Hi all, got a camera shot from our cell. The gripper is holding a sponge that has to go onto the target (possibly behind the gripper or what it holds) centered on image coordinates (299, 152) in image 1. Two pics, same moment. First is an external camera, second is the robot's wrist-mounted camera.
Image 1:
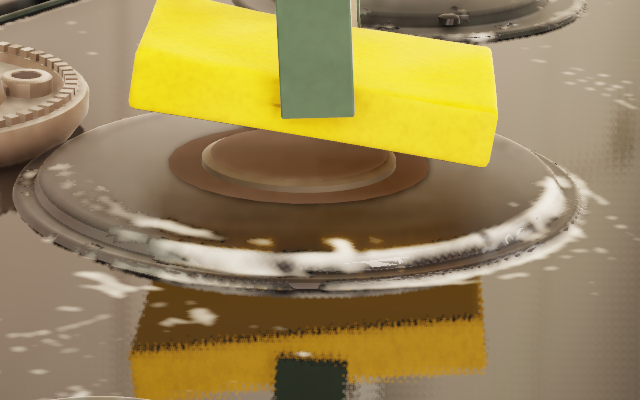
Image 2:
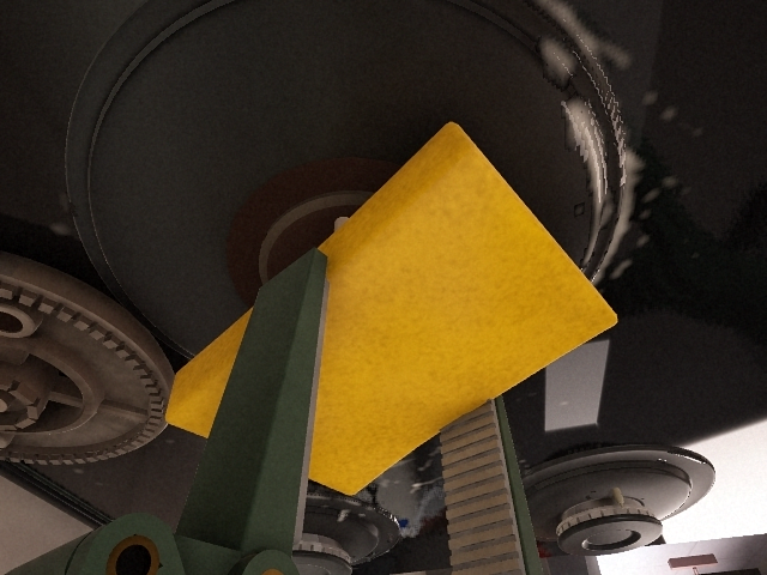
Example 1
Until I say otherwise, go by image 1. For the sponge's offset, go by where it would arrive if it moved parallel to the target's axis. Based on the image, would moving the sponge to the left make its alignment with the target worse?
No

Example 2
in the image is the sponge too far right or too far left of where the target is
too far right

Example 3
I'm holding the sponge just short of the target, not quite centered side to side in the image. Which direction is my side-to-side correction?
Leftward.

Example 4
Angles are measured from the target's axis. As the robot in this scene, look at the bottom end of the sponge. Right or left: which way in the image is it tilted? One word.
left

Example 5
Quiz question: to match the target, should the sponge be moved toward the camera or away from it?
Away from it
